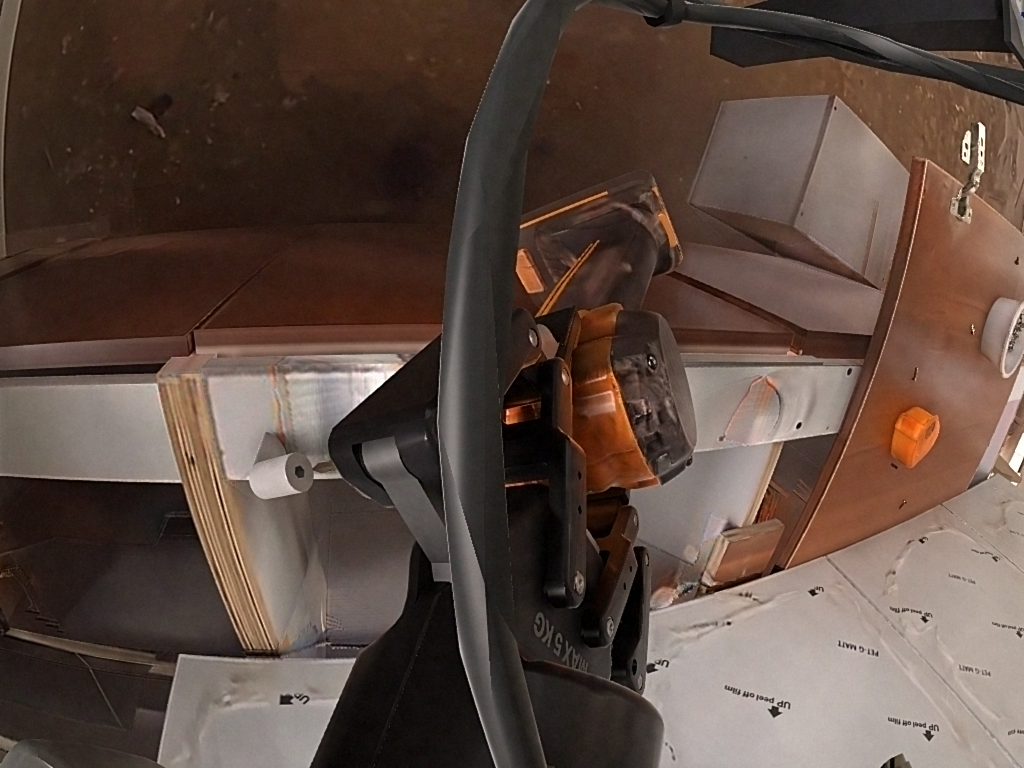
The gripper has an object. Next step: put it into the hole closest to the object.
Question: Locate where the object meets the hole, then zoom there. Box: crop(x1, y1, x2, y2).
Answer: crop(280, 420, 380, 520)
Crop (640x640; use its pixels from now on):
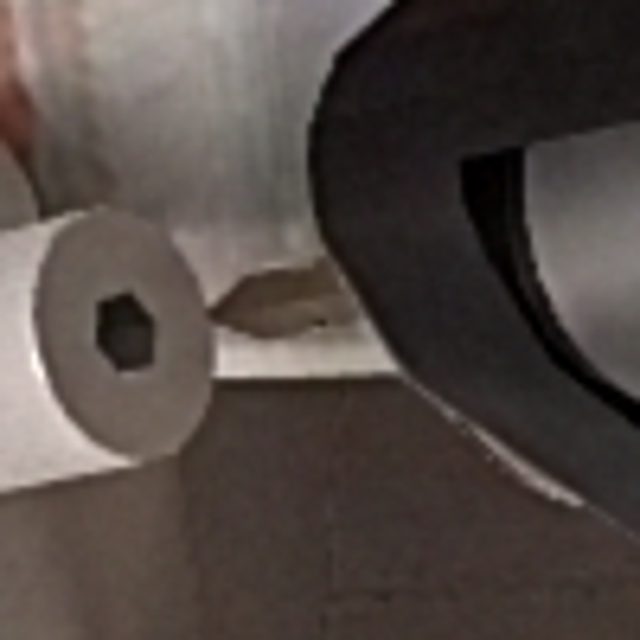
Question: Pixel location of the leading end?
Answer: (213, 314)
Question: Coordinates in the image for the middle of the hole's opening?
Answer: (126, 333)
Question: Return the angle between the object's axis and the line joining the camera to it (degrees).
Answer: 38.7
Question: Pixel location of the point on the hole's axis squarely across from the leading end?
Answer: (149, 328)
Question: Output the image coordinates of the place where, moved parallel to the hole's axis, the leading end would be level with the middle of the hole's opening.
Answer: (190, 320)
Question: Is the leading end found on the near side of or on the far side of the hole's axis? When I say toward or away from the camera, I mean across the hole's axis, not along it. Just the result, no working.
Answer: far side
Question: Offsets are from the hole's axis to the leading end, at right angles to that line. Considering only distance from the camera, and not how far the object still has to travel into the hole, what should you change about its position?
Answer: Move it closer to the camera
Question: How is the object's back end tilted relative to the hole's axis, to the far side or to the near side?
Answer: near side
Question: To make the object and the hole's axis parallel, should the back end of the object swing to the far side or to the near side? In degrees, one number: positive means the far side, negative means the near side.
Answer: +6.6
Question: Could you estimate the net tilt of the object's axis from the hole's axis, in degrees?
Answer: 6.7
